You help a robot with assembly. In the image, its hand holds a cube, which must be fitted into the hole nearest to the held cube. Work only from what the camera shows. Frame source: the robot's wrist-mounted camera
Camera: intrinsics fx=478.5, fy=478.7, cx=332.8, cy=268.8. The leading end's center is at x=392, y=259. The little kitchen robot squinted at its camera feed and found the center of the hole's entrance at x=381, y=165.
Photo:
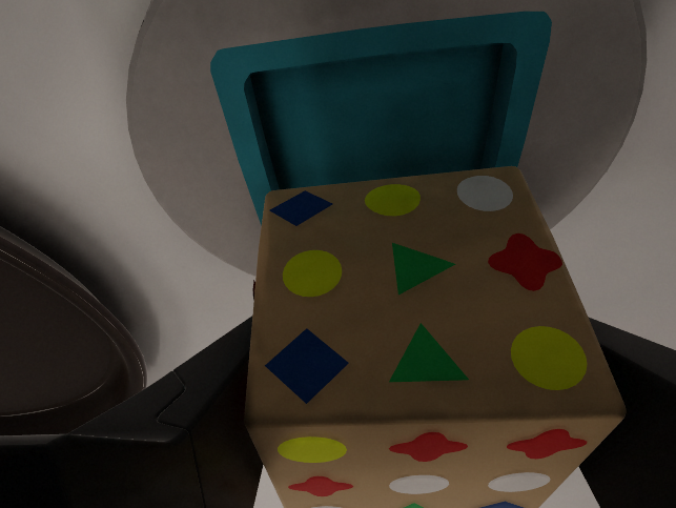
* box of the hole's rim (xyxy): [234, 35, 522, 249]
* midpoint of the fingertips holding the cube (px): x=393, y=327
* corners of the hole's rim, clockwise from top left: x=234, y=74, x=522, y=35, x=483, y=228, x=289, y=249
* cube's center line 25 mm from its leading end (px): x=402, y=340
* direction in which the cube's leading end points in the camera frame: [-0.01, -0.75, 0.66]
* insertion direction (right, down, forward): [-0.04, -0.80, 0.59]
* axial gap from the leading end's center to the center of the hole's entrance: 16.7 mm
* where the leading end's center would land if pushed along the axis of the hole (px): x=385, y=213
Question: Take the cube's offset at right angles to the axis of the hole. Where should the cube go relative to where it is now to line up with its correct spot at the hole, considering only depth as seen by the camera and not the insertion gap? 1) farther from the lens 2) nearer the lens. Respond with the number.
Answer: 2
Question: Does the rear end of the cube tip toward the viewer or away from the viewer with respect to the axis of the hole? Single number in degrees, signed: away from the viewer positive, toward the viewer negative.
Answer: -5
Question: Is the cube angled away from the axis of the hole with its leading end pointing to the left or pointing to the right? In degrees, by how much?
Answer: 1 degree right
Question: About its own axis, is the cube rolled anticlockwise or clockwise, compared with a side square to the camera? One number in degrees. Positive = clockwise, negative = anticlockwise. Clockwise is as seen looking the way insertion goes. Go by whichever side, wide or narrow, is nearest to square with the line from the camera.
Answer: +3
